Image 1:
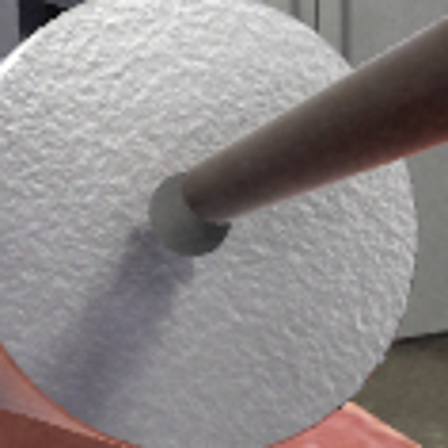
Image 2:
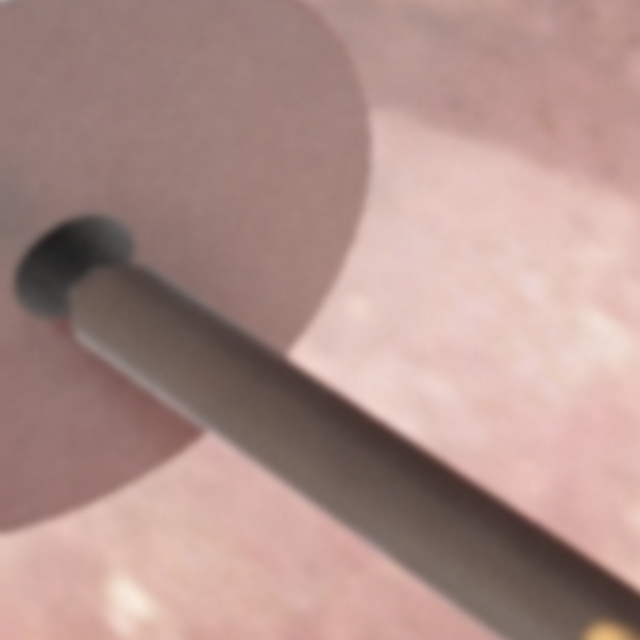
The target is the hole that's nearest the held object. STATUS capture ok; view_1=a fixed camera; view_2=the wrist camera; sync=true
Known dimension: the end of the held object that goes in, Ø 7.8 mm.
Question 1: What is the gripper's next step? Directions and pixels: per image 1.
Swing the held object's tail end 5 degrees down in the image and 4 degrees closer to the camera, pivoting on its leading end. Move the held object 1.6 mm down in the image and 0.8 mm closer to the camera. Then slide it straight in.
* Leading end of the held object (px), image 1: [206, 194]
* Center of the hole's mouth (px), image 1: [190, 214]
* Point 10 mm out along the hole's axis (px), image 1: [227, 206]
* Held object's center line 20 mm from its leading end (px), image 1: [299, 150]
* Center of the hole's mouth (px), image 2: [75, 266]
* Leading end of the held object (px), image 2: [99, 291]
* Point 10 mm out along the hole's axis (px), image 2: [192, 346]
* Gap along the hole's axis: 3.8 mm
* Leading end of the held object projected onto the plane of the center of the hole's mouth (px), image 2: [55, 261]
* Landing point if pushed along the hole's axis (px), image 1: [193, 197]
